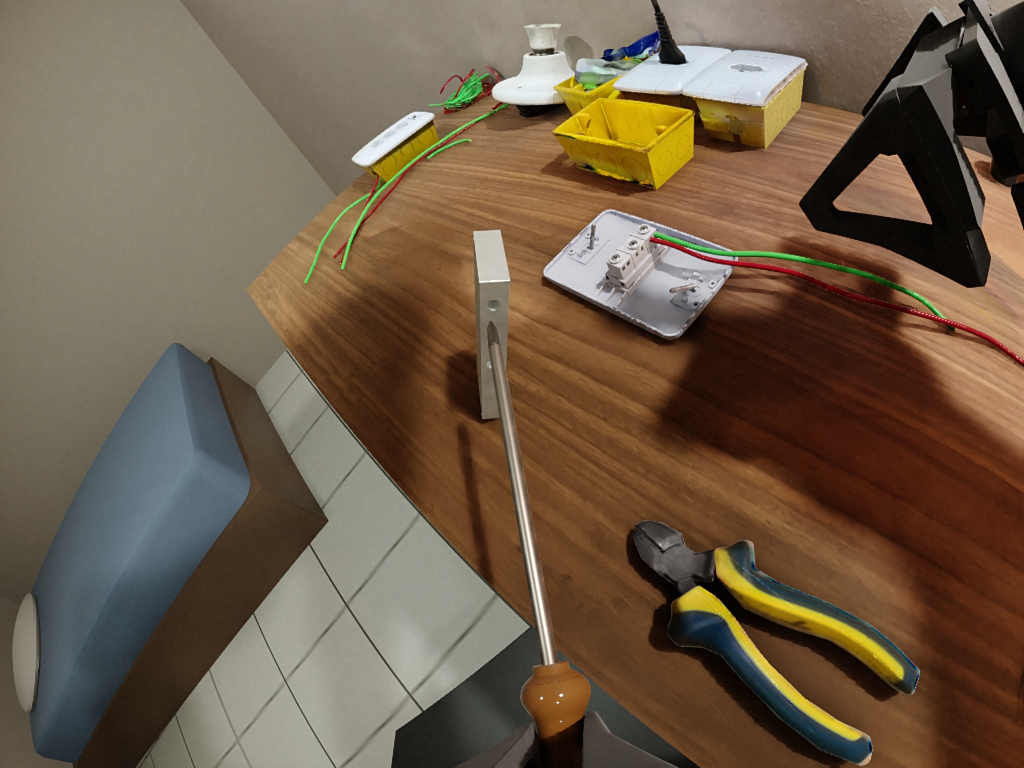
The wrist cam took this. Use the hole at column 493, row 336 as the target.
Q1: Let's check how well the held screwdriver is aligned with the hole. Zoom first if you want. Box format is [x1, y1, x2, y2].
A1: [450, 240, 600, 390]
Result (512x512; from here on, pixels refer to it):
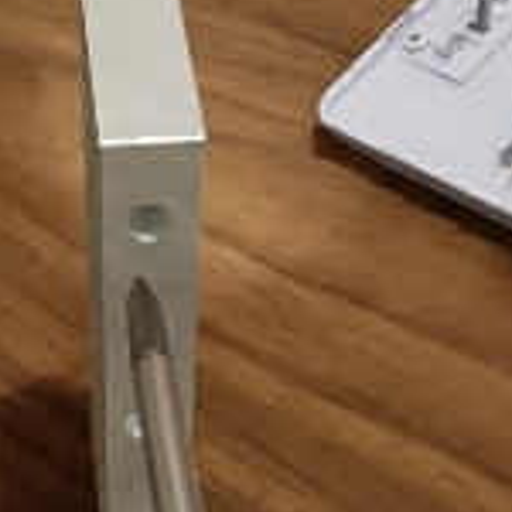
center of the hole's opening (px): (148, 329)
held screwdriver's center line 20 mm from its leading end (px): (158, 401)
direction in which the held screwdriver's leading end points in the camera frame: [-0.16, -0.85, 0.50]
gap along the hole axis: 9.0 mm
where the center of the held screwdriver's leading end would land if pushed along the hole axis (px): (132, 232)
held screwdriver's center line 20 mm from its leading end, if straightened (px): (153, 389)
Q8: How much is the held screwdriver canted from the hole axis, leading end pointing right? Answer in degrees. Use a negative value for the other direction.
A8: -1.3
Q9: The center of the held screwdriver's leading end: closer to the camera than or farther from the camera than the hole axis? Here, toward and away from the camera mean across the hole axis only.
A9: closer
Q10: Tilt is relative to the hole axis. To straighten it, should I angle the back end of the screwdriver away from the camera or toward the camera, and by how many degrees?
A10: Toward the camera, 7.5 degrees
